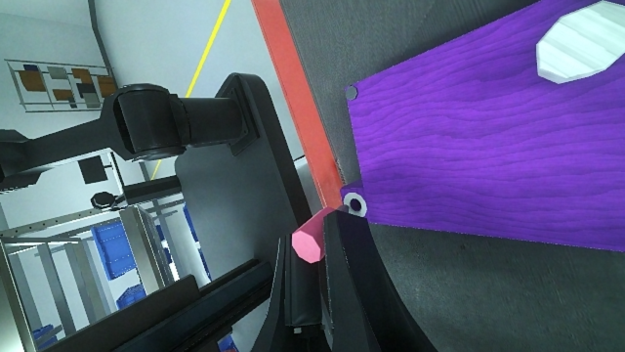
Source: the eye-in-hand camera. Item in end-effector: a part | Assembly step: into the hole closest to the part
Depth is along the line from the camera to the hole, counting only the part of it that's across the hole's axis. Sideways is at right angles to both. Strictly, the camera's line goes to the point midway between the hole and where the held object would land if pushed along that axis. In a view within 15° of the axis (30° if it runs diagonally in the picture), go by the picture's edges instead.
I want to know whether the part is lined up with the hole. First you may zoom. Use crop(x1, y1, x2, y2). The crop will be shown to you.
crop(320, 150, 420, 250)
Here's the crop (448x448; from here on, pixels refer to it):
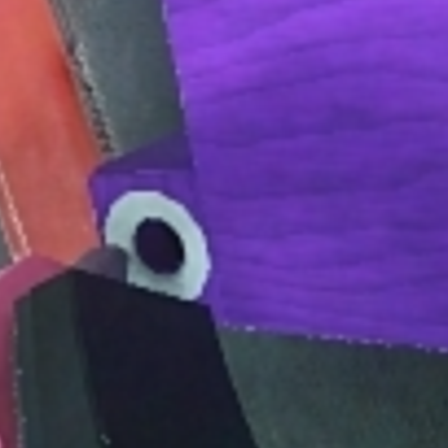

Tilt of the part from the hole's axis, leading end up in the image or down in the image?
Up

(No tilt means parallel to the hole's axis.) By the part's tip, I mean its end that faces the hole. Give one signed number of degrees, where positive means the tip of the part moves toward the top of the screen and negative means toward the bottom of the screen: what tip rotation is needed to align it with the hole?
-9

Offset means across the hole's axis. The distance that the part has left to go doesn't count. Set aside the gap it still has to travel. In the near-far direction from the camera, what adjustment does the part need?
Move it nearer the camera.

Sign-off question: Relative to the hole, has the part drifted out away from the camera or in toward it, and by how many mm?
Out away from the camera, 4.2 mm

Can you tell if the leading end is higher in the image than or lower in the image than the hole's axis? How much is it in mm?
1.8 mm higher

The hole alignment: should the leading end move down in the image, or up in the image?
Down

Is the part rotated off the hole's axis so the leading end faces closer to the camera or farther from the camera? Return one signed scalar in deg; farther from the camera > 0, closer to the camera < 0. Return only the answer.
5
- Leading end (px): (118, 256)
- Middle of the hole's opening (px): (154, 248)
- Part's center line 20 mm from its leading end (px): (55, 316)
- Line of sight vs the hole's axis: 41 deg
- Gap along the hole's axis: 3.5 mm
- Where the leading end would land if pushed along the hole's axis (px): (131, 248)
